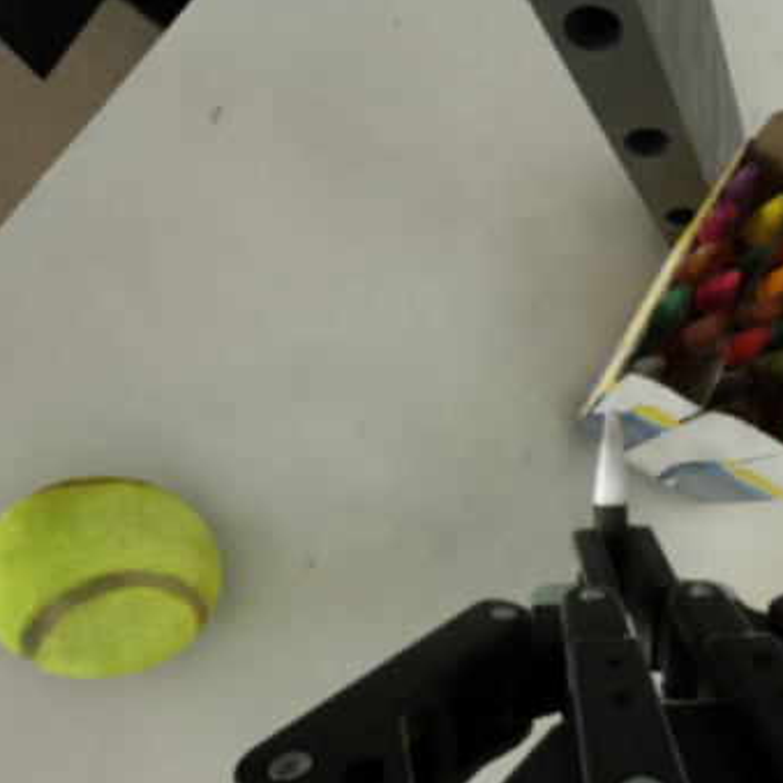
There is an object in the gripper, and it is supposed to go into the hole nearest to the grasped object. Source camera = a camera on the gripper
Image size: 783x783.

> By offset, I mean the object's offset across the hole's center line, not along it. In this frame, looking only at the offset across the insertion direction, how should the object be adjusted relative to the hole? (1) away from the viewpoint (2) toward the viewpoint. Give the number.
1

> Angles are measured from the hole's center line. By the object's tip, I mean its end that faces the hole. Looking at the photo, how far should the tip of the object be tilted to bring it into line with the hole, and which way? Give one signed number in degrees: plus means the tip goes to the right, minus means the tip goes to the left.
7°

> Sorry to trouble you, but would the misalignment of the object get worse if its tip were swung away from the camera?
No

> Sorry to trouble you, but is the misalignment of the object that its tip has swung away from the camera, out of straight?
No
